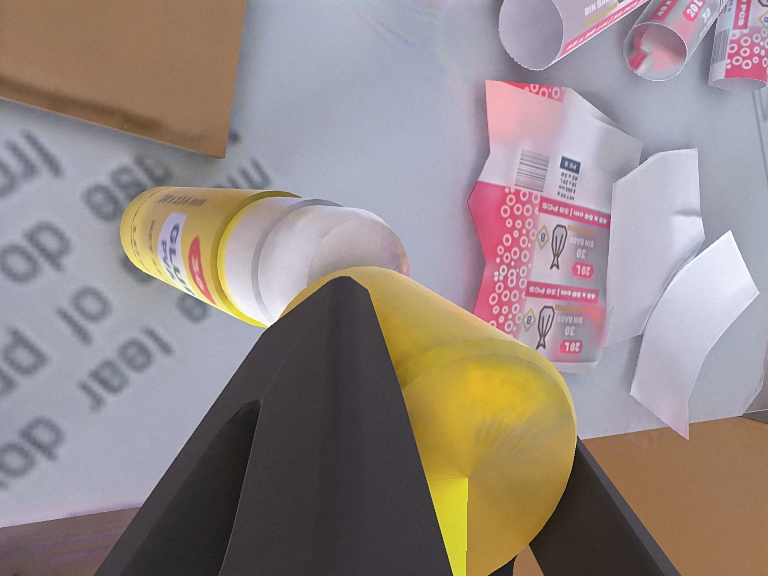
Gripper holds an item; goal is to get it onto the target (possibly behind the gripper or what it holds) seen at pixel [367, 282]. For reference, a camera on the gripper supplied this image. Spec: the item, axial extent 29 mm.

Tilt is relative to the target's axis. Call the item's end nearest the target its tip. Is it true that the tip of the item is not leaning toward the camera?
Yes
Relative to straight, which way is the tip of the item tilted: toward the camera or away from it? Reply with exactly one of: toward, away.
away
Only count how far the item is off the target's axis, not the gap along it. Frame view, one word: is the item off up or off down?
down
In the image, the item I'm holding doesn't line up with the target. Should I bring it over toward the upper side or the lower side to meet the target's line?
upper
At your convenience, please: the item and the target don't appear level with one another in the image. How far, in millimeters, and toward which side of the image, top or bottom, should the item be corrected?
Toward the top, 10.4 mm
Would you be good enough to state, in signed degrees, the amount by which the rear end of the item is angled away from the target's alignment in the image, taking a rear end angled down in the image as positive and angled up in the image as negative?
+10°
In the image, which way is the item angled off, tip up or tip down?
Tip up
